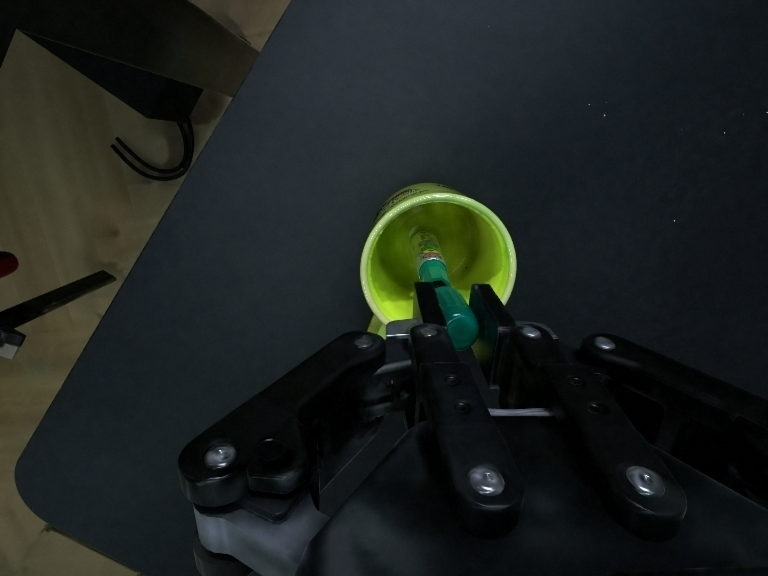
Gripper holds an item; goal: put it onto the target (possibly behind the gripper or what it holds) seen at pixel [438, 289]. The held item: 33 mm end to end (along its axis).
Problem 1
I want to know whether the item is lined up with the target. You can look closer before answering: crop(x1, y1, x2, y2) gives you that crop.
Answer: crop(350, 220, 510, 380)
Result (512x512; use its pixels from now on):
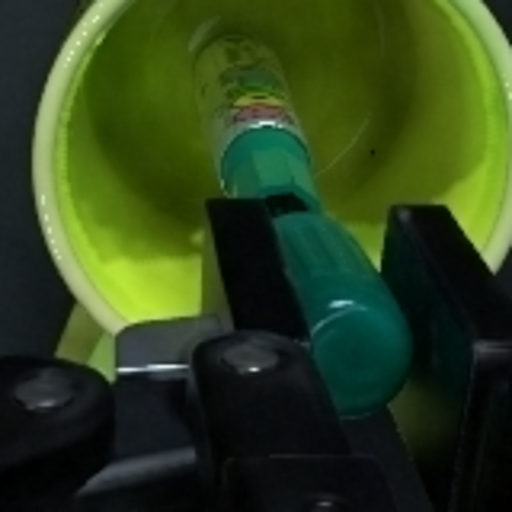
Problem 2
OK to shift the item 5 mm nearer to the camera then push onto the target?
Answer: No. That move goes the wrong way. Tilt the item's back end 4° to the left and 3° further from the camera, pivoting on its leading end. Move the item 5 mm further from the camera. Then push it straight on.
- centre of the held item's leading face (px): [299, 278]
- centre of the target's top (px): [282, 223]
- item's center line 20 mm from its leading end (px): [326, 325]
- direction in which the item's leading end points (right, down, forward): [-0.03, -0.22, 0.97]
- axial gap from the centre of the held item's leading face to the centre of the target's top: 37 mm
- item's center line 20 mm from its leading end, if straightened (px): [318, 337]
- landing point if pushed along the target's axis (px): [273, 196]
